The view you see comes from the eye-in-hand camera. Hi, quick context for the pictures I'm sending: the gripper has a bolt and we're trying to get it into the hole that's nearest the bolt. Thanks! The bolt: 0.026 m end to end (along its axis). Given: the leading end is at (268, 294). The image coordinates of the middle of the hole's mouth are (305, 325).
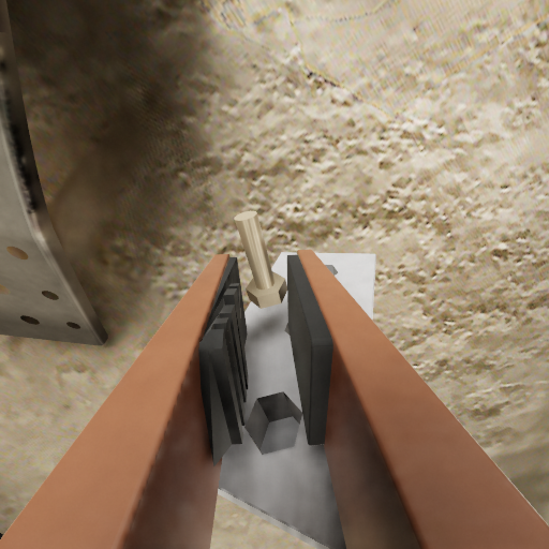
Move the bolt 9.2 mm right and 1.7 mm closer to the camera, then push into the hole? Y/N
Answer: Yes. It's already straight, so go ahead.

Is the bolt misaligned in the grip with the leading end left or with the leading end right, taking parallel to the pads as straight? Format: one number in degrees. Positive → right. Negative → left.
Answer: 10
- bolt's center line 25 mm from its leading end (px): (246, 219)
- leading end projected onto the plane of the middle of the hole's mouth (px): (278, 328)
